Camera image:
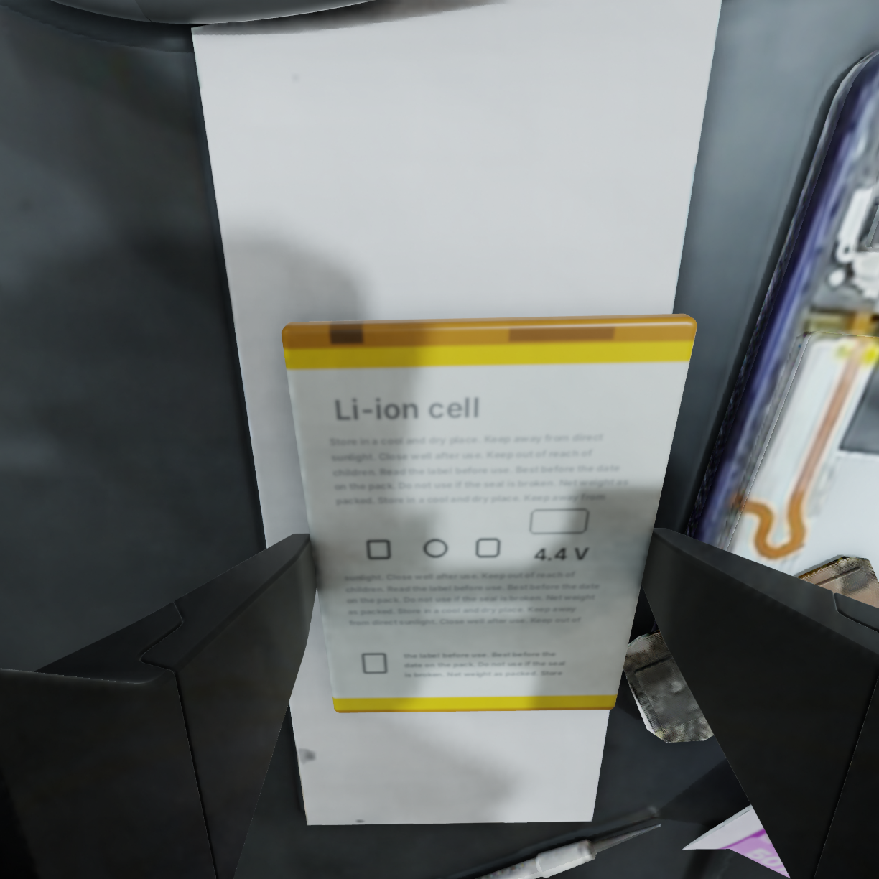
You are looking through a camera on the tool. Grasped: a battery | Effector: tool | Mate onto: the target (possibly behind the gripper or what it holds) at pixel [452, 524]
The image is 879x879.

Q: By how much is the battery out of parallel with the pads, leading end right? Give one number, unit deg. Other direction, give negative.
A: 0
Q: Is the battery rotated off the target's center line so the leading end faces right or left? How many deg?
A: 1° right
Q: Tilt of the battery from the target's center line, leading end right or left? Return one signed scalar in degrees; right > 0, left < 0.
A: 1
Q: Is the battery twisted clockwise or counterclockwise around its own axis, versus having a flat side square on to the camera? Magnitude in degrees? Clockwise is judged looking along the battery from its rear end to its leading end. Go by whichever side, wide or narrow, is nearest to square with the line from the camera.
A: 8° clockwise
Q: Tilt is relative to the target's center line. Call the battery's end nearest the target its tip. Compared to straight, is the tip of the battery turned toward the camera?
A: Yes
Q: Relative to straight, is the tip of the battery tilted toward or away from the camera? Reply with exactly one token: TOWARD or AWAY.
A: TOWARD
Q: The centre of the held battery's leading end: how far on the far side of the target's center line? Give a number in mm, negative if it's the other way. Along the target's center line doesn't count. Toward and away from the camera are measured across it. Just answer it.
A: -10
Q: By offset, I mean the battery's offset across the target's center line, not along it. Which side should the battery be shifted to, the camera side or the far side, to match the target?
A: The far side, 10 mm.
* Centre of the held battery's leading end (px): [478, 543]
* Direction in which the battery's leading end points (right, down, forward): [0.00, -0.47, 0.88]
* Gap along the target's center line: 27 mm
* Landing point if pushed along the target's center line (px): [466, 485]
